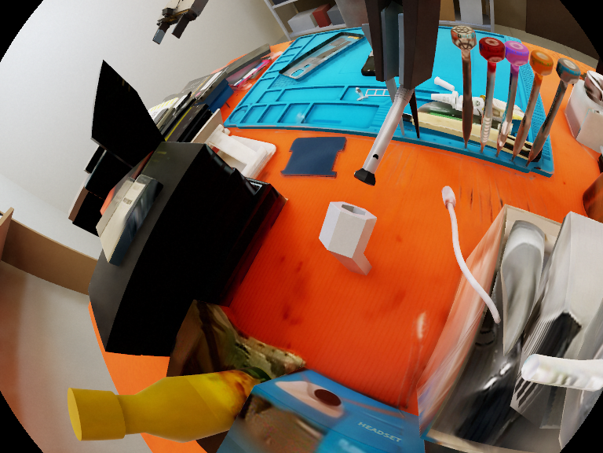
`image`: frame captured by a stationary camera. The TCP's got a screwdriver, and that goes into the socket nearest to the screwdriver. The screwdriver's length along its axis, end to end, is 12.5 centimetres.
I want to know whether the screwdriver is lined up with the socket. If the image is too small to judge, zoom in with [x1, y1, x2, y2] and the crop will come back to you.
[270, 90, 420, 240]
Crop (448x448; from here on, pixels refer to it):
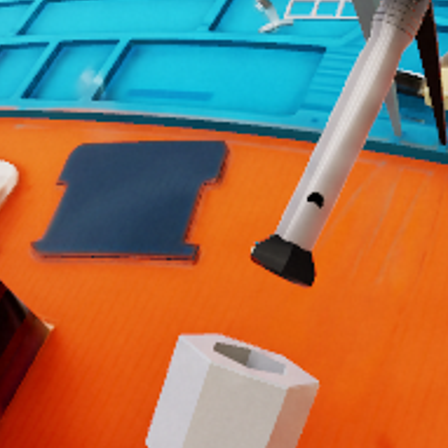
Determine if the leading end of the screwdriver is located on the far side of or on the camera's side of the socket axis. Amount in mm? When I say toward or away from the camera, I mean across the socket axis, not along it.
Can't tell exactly from this view: somewhere between 2 mm to the camera's side and 8 mm to the far side. A closer look or another angle would help.
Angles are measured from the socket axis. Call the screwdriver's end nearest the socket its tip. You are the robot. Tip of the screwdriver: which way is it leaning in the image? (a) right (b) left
b
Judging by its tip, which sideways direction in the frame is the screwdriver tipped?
Left
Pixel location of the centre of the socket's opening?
[250, 358]
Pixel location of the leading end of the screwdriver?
[277, 273]
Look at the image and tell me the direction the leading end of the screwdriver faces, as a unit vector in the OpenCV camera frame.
[-0.39, 0.85, 0.36]
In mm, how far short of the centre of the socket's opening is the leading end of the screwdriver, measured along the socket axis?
18 mm
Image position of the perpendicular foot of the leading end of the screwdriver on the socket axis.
[279, 273]
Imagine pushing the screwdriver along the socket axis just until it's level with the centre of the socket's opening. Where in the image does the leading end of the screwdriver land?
[249, 357]
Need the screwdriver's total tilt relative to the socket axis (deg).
8 degrees
